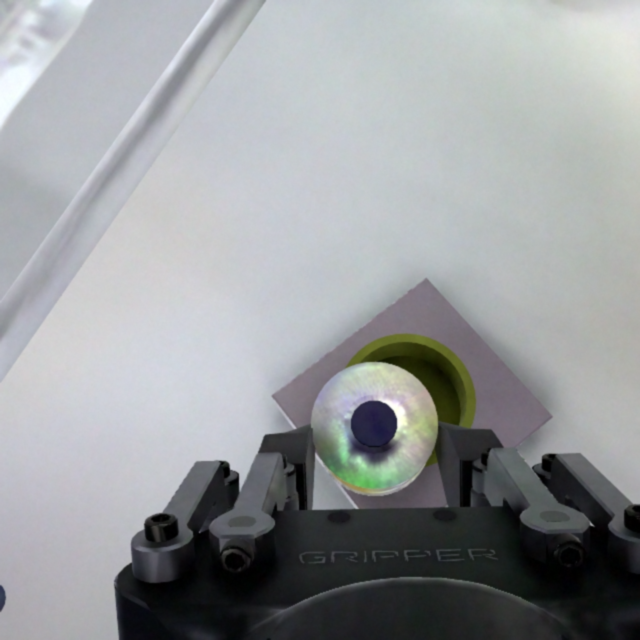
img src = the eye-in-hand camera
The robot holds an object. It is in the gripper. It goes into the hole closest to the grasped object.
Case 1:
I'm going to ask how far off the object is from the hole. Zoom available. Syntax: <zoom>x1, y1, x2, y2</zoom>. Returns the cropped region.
<zoom>210, 260, 540, 590</zoom>
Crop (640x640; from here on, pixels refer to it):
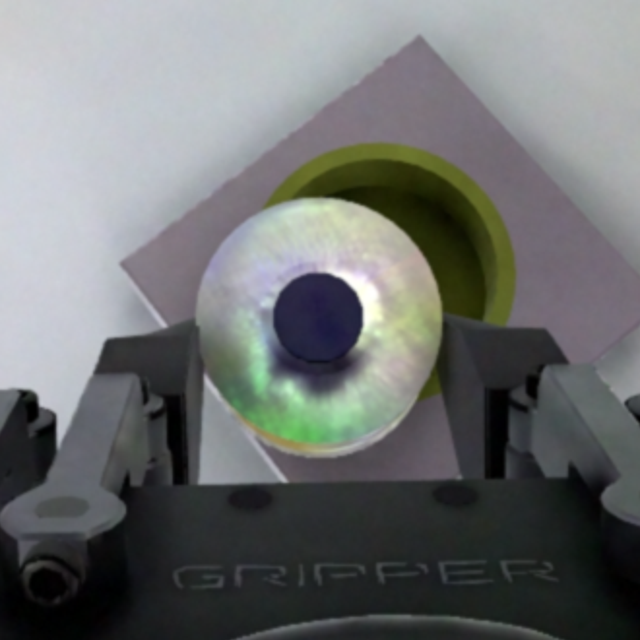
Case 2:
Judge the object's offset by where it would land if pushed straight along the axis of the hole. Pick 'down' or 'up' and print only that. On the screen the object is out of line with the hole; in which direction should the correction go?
up
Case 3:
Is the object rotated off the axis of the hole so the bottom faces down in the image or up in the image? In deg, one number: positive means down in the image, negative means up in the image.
-1.3
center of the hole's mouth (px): (380, 269)
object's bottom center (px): (317, 345)
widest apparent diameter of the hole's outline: 234 px
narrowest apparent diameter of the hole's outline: 225 px
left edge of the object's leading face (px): (208, 346)
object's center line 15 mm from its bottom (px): (317, 331)
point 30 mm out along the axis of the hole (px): (389, 227)
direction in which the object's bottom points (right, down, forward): [0.07, 0.31, 0.95]
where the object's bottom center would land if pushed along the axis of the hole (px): (317, 354)
